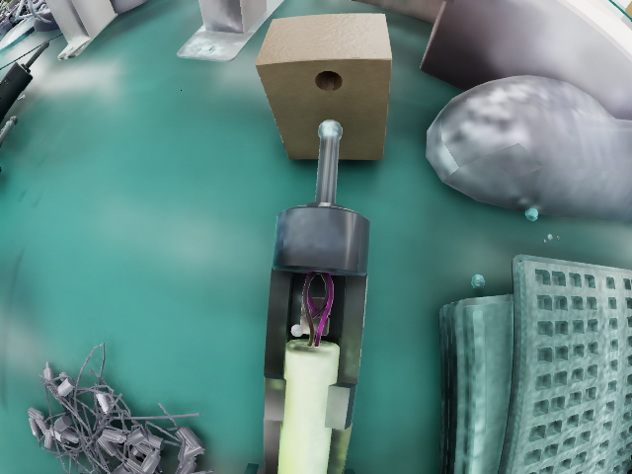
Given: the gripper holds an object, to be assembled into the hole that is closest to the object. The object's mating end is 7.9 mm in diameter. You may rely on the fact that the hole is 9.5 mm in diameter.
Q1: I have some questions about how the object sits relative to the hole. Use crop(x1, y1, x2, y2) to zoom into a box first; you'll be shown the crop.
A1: crop(260, 60, 420, 220)
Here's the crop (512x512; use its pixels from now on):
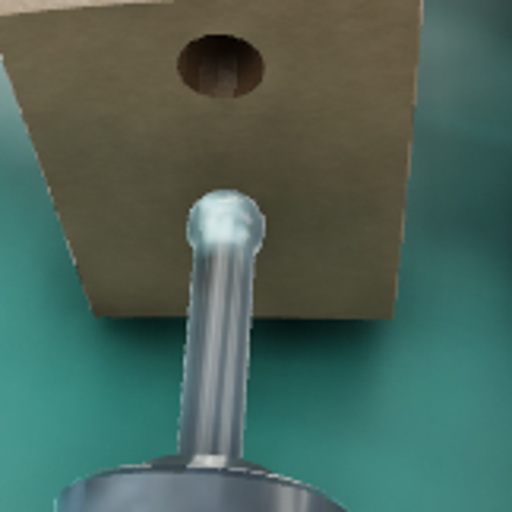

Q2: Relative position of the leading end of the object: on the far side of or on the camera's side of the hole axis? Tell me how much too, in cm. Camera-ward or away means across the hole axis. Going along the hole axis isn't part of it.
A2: Far side, 0.44 cm

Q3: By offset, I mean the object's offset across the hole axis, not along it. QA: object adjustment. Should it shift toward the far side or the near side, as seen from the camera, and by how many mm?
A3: Near side, 4.4 mm

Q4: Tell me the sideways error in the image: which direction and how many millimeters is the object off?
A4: Right, 1.9 mm

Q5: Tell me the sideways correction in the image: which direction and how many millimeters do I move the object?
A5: Left, 1.9 mm

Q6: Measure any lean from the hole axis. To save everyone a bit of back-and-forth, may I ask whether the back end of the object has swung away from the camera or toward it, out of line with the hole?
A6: Away

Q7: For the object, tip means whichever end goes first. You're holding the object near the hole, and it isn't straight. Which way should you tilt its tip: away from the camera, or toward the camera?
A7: away

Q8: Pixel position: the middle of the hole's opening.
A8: (221, 67)

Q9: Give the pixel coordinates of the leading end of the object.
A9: (228, 196)

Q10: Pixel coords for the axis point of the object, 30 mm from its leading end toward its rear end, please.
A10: (207, 480)

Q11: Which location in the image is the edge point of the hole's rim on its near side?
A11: (223, 34)

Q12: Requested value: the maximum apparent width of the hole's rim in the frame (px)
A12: 89 px

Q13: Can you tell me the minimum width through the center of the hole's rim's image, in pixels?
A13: 64 px

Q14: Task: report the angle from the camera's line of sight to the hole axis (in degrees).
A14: 40 deg

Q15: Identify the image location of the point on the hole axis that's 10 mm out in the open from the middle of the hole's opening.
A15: (214, 129)

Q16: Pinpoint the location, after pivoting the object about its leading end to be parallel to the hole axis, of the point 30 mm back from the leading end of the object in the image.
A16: (206, 460)
